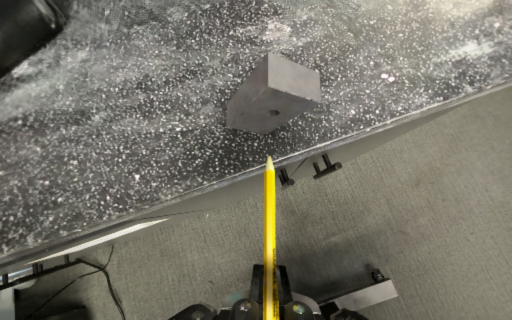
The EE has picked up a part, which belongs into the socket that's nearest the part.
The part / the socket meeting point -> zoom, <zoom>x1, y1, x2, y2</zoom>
<zoom>210, 90, 340, 220</zoom>
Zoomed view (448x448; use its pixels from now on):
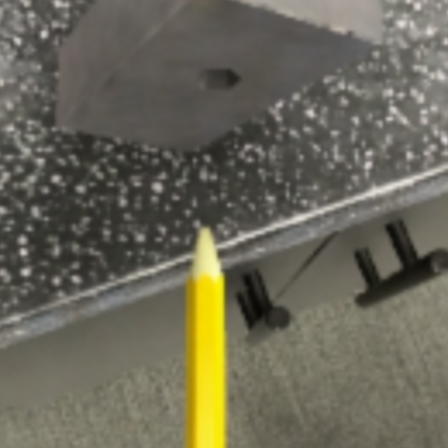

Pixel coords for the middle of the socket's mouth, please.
[216, 79]

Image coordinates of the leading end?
[205, 226]

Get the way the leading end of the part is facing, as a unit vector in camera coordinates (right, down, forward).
[0.01, -0.99, 0.16]

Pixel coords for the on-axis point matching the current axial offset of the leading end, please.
[217, 222]

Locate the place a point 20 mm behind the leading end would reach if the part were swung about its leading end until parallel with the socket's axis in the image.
[205, 324]

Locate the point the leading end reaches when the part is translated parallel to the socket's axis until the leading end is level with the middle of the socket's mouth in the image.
[204, 88]

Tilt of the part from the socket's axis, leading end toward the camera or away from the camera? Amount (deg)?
Toward, 2.2 deg

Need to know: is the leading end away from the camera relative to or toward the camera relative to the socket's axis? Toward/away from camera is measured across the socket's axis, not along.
Away
